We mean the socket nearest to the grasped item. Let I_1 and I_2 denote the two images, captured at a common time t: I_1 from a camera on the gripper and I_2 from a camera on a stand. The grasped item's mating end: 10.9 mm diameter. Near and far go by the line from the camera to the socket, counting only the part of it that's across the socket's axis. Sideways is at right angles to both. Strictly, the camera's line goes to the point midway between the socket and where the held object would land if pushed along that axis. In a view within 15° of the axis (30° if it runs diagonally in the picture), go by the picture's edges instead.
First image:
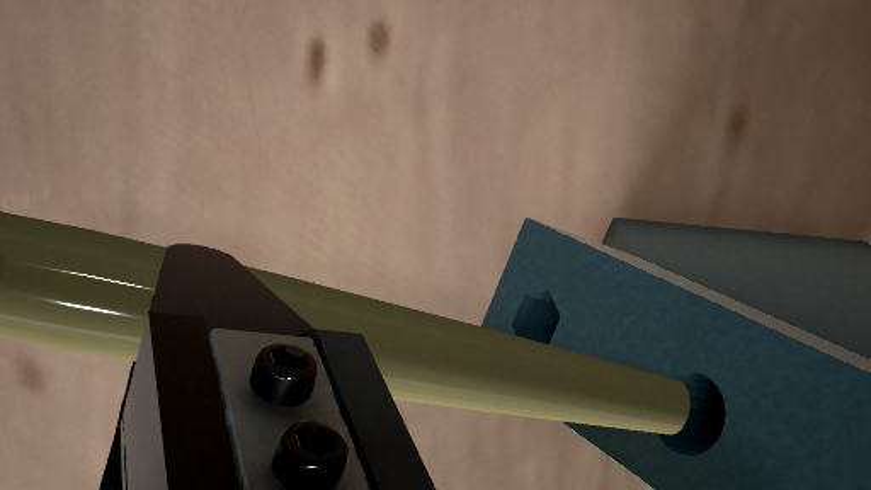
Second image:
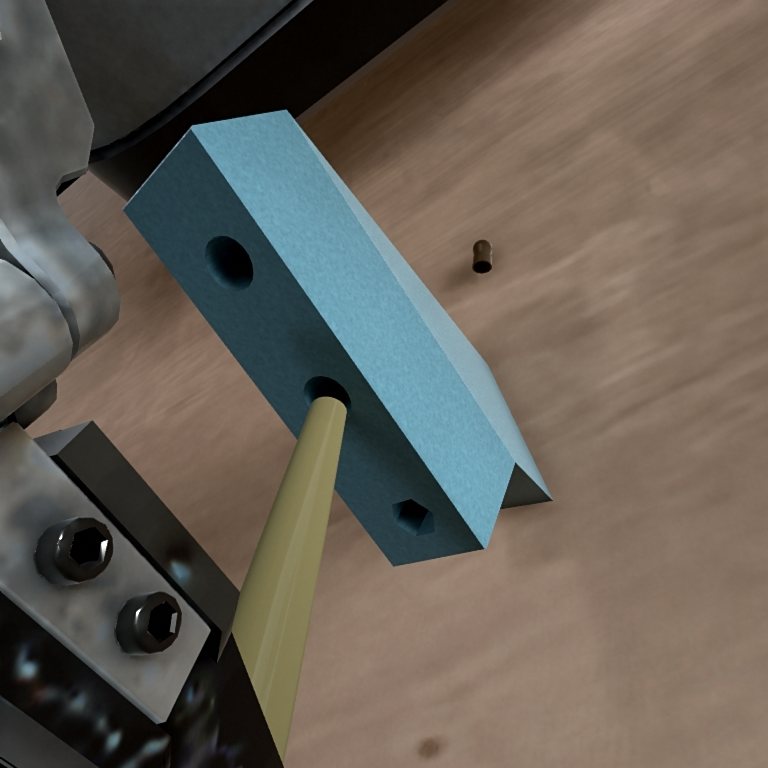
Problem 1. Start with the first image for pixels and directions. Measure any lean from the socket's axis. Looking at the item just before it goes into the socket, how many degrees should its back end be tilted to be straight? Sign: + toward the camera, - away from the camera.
+19°
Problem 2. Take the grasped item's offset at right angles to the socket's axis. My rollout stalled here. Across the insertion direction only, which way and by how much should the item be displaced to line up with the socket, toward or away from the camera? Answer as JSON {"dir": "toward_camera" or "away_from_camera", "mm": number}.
{"dir": "toward_camera", "mm": 2}
